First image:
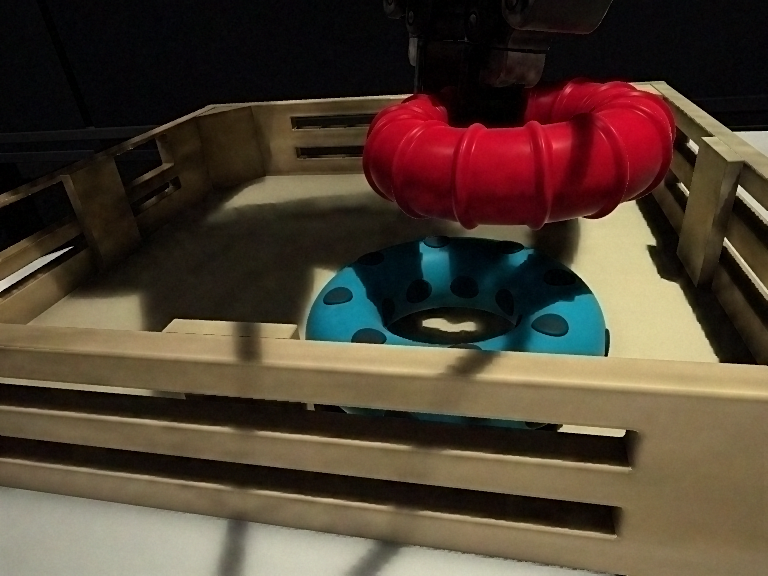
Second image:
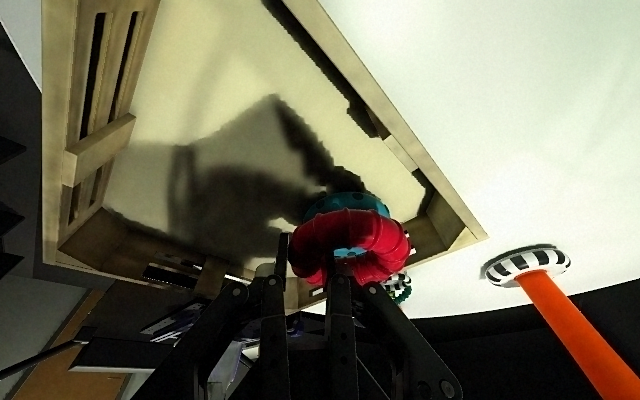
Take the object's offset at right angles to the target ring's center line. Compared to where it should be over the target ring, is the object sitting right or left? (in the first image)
right
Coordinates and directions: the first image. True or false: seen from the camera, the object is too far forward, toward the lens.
False
